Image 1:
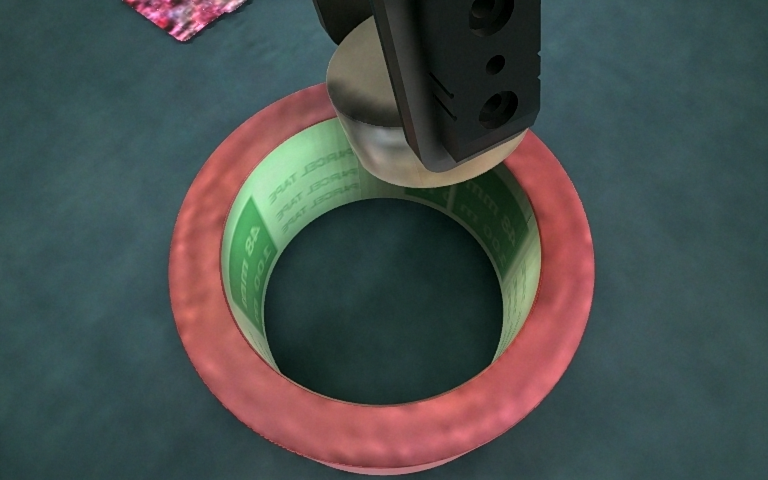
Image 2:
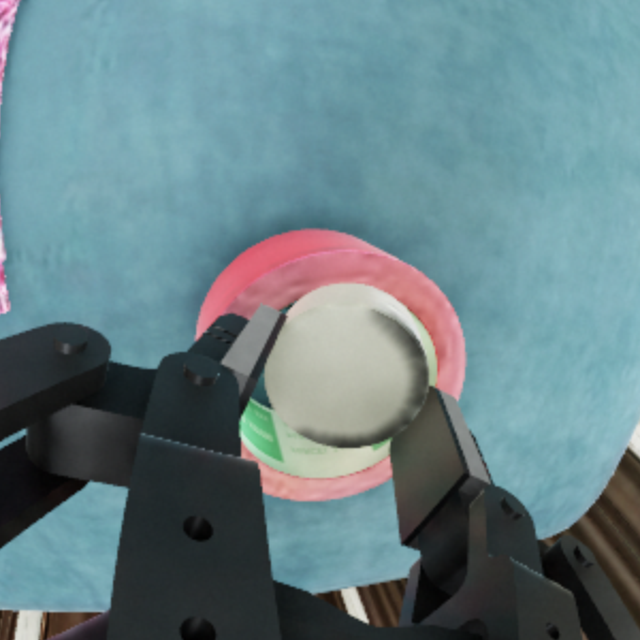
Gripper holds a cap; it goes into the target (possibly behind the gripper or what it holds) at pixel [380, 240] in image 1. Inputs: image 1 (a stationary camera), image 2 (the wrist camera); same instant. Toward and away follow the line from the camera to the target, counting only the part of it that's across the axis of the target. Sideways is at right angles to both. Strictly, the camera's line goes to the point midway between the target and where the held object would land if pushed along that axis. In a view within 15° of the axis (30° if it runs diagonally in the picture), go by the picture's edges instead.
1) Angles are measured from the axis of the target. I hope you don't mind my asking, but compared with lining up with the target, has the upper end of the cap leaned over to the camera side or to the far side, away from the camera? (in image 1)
Far side
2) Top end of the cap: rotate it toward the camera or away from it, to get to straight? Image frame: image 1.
Toward
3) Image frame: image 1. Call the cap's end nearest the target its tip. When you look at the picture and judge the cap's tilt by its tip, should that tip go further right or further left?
The tip should go further left.
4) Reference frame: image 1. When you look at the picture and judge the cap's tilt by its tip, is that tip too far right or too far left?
The tip is too far right.
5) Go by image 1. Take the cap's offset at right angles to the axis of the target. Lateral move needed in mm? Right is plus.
-11.7 mm
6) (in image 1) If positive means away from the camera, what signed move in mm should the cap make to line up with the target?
-22.1 mm
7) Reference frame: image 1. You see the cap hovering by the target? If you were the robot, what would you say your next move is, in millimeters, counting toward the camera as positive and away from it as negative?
+22.1 mm
